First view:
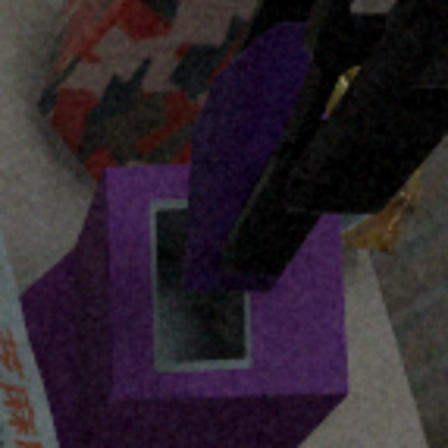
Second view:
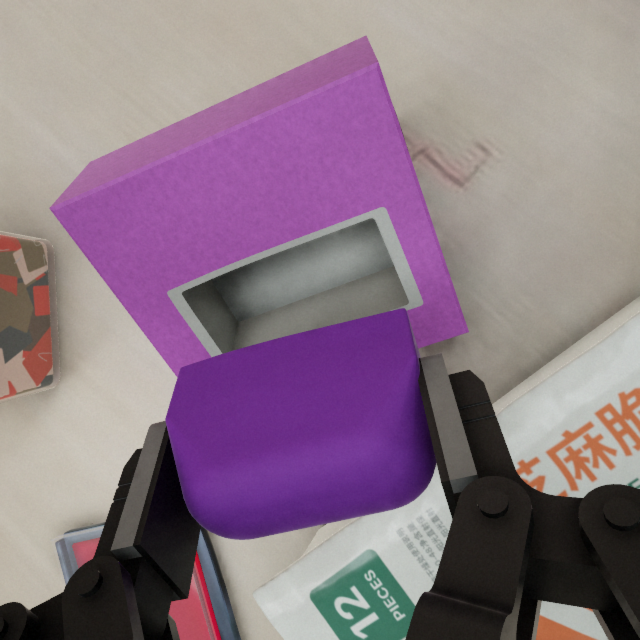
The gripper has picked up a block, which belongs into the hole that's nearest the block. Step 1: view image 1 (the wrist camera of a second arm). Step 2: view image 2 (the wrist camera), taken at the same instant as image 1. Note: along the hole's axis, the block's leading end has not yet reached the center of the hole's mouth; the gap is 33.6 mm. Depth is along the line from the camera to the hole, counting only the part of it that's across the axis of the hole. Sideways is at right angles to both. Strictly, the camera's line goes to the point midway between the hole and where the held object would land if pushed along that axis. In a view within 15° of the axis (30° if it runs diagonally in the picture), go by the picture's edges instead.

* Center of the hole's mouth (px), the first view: x=200, y=283
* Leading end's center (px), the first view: x=230, y=212
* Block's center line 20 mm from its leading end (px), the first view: x=259, y=158
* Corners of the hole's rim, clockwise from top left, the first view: x=154, y=209, x=240, y=205, x=247, y=359, x=160, y=362
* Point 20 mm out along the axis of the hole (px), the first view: x=225, y=240
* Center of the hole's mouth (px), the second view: x=295, y=297
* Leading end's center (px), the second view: x=306, y=376
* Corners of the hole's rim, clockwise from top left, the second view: x=178, y=290, x=374, y=215, x=409, y=303, x=229, y=365
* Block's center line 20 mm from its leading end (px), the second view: x=306, y=431
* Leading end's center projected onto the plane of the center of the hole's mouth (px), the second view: x=307, y=306
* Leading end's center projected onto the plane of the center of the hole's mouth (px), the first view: x=188, y=288

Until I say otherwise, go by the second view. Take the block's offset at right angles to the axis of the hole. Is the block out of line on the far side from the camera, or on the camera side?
On the far side from the camera, 3.6 mm.

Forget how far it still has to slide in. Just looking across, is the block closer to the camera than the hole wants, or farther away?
farther away

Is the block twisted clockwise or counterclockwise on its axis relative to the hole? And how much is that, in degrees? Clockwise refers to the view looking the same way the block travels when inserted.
5° clockwise

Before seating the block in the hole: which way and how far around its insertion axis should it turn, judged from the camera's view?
counterclockwise 5°

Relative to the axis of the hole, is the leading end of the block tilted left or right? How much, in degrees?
0°

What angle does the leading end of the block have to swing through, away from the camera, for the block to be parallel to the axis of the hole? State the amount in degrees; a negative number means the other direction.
2

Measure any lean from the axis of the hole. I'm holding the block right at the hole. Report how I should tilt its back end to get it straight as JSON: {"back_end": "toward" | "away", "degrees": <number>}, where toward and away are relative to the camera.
{"back_end": "toward", "degrees": 2}

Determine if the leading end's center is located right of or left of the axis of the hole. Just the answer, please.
Right

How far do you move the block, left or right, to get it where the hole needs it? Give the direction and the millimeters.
3.8 mm left
